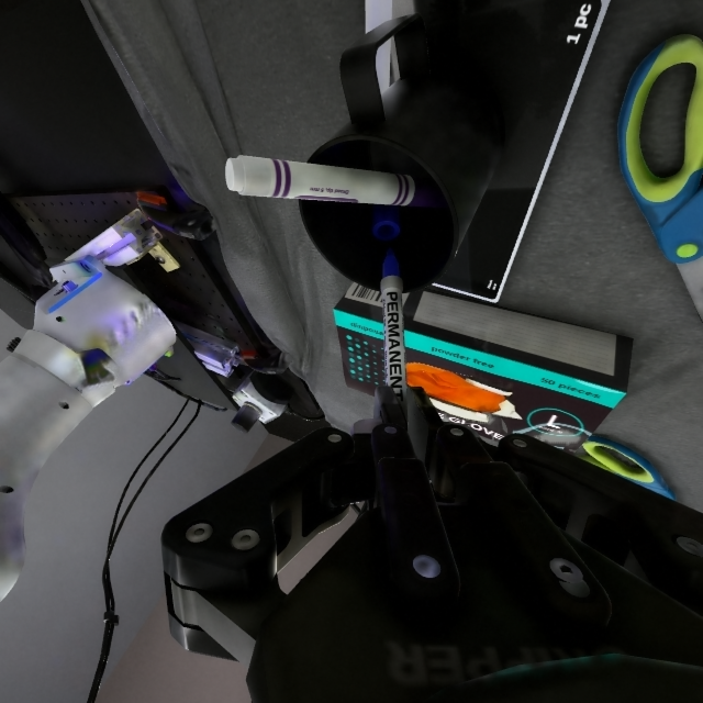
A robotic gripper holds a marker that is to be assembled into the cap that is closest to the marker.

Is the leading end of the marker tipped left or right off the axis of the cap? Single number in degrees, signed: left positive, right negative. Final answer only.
1
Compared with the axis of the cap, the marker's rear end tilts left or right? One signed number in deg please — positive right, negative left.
1
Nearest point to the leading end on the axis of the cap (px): (386, 252)
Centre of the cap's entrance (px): (386, 231)
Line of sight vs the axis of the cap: 46 degrees
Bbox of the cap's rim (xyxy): [377, 225, 394, 237]
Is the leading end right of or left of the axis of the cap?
Right
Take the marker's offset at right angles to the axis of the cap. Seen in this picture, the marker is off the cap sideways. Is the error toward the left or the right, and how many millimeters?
Toward the right, 2.0 mm
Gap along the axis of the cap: 15.7 mm
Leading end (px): (390, 248)
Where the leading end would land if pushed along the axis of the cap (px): (389, 227)
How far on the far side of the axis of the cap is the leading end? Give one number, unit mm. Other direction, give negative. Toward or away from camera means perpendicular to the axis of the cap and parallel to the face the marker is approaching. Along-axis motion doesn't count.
-2.9
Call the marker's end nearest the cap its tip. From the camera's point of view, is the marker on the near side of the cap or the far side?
The near side.
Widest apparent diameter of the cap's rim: 17 px
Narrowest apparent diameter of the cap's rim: 12 px
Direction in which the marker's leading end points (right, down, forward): [0.01, -0.89, 0.45]
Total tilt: 1 degree
